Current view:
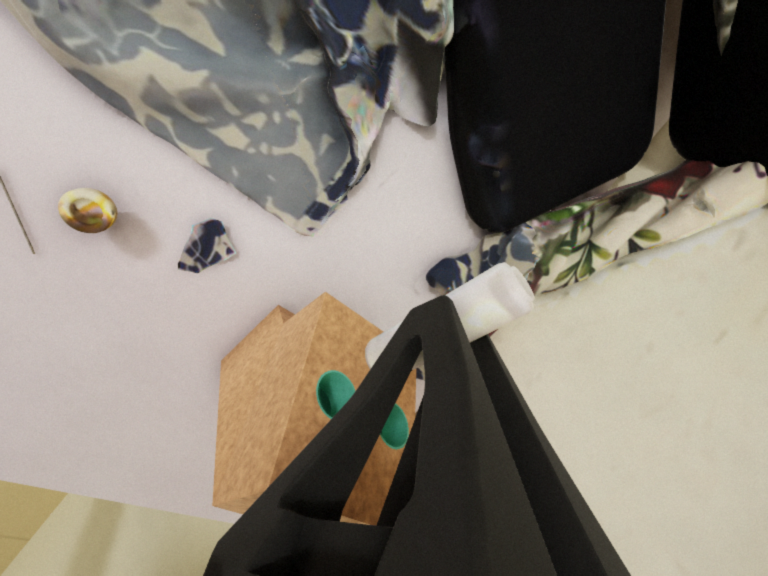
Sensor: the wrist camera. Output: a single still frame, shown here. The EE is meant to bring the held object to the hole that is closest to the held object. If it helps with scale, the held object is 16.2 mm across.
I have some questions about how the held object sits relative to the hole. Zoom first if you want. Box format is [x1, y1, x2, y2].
[240, 276, 540, 576]
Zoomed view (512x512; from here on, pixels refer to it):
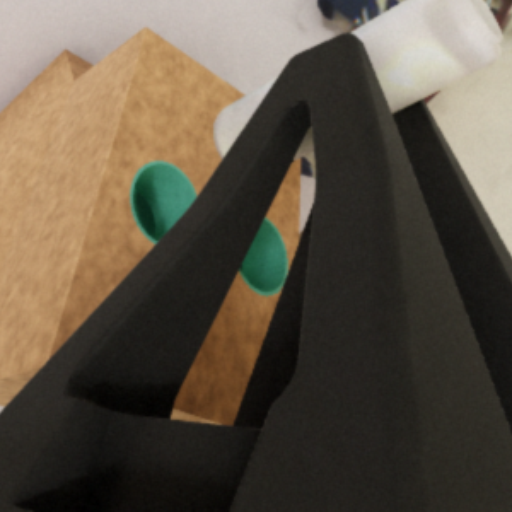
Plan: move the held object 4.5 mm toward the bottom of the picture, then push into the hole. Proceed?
Yes. It's already straight, so go ahead.
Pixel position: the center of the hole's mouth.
[166, 203]
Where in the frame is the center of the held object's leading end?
[234, 146]
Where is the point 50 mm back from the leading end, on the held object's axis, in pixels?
[440, 35]
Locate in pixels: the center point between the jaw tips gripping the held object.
[356, 73]
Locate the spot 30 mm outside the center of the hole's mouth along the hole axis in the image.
[255, 160]
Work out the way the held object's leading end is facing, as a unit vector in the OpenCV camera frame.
[-0.71, 0.49, 0.51]
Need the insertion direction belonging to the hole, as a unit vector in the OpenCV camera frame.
[-0.70, 0.47, 0.54]
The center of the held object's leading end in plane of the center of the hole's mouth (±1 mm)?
No
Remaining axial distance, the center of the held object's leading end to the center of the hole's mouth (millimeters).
26.8 mm
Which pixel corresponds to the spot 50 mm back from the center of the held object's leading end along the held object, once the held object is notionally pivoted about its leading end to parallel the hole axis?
[440, 41]
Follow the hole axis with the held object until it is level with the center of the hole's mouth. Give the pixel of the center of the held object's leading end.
[157, 186]
